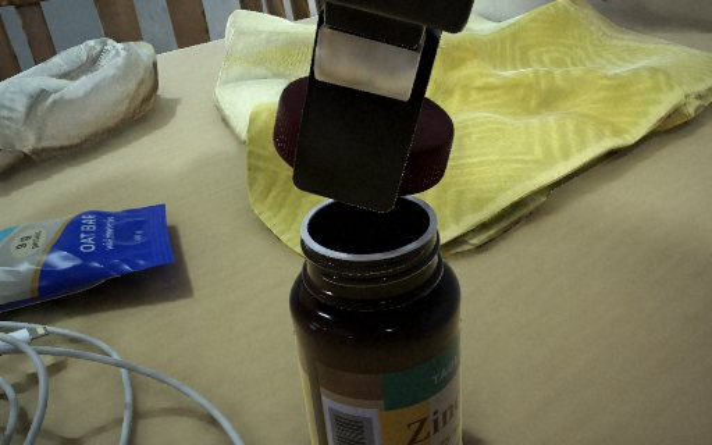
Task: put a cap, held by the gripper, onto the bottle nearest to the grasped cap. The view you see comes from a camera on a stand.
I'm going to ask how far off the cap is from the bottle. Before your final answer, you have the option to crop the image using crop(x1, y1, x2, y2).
crop(170, 70, 460, 360)
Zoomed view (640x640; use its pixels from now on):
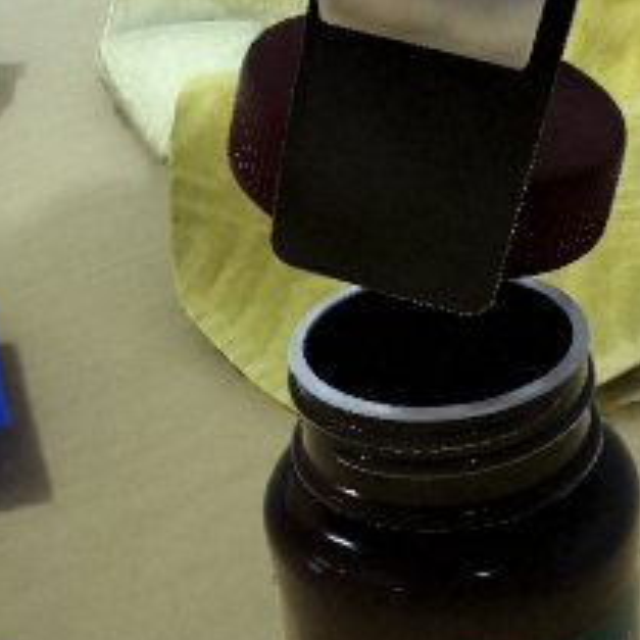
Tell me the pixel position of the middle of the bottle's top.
(438, 333)
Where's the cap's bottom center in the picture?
(419, 176)
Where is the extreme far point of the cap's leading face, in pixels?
(416, 95)
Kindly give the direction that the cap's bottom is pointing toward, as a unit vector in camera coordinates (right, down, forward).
[-0.19, 0.82, 0.55]
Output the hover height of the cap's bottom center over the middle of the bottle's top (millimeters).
21.5
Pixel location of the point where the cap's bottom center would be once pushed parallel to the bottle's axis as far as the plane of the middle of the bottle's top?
(433, 349)
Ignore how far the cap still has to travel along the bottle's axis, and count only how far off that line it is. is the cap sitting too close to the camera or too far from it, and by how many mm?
too close to the camera, 3.6 mm
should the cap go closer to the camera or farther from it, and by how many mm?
farther from the camera, 3.6 mm
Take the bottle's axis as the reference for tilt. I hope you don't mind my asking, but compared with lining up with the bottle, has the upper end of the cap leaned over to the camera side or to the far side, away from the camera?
Camera side
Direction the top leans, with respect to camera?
Toward the camera.
